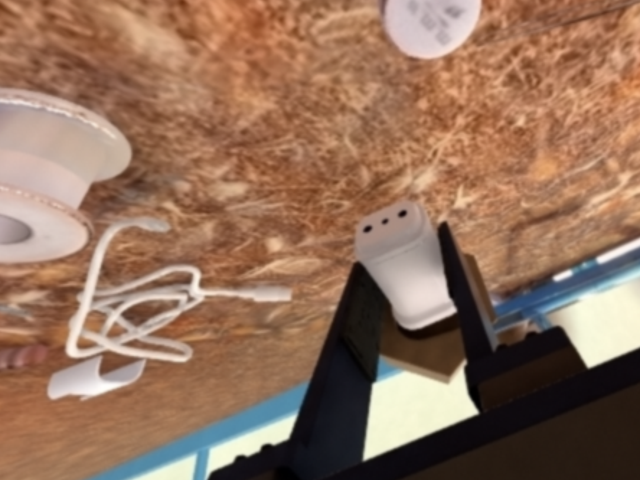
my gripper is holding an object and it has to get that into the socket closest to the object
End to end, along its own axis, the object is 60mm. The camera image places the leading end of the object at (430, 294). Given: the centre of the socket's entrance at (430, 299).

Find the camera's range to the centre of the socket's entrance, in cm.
20.2 cm

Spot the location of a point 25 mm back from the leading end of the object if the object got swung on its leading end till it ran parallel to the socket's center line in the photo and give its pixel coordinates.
(429, 278)

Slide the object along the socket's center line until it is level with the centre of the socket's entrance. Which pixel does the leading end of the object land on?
(431, 300)

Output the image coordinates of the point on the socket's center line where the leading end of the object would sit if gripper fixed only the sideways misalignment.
(430, 294)

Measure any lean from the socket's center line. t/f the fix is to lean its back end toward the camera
true

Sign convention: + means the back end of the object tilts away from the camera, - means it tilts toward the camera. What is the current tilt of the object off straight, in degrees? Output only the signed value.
+19

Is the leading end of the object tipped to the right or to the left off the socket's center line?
right
